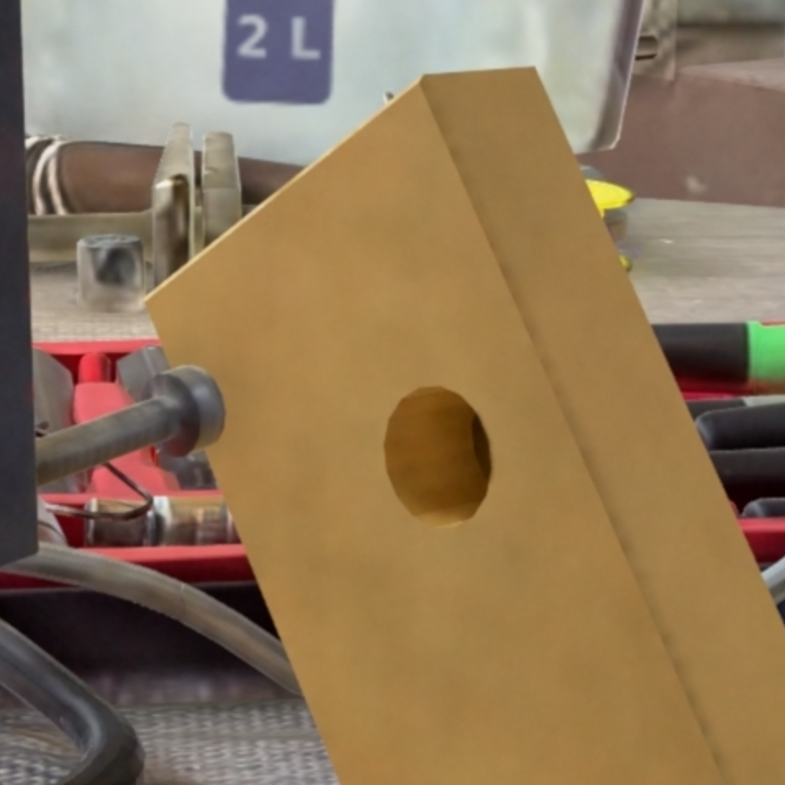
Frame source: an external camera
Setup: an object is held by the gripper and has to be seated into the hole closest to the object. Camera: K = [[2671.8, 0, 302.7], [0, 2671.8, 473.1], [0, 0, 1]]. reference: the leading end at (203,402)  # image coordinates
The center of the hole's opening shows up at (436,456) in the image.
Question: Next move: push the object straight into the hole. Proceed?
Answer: No. Tilt the object's rear end 7° toward the top of the picture, pivoting on its leading end. Move the object 8 mm toward the bottom of the picture and 2 mm further from the camera. Then guide it straight in.
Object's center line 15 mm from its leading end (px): (60,454)
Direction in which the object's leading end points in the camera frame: [0.70, -0.28, 0.66]
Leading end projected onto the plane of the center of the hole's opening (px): (436,360)
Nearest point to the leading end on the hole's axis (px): (205,506)
